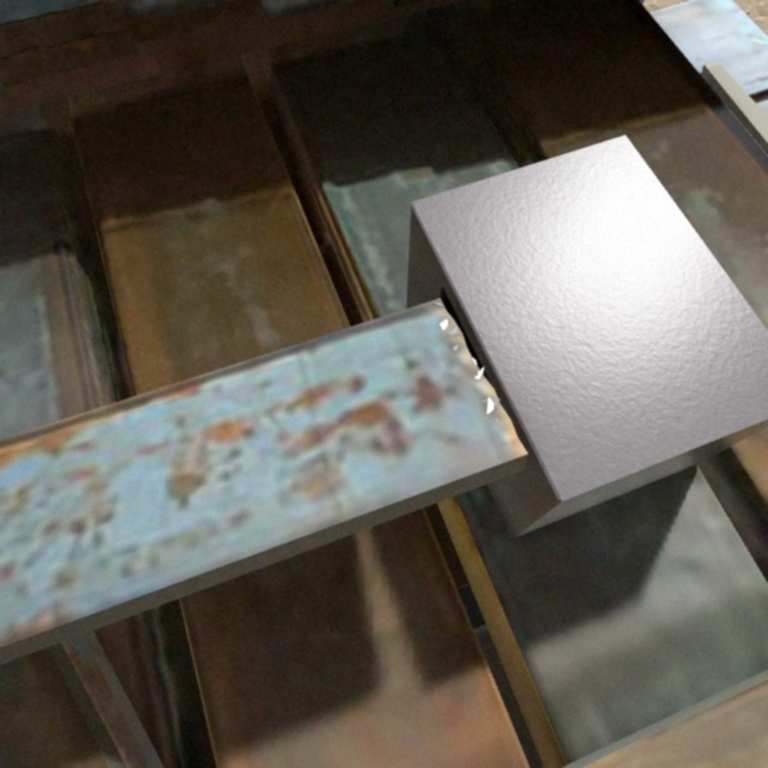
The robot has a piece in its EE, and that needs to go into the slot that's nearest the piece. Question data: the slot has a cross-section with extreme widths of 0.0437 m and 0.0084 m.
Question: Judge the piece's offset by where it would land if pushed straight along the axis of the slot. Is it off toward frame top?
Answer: No
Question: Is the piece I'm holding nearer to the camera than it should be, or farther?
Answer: It's nearer than it should be.
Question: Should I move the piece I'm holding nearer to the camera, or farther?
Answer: I should move it farther.
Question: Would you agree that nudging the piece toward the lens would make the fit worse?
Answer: Yes
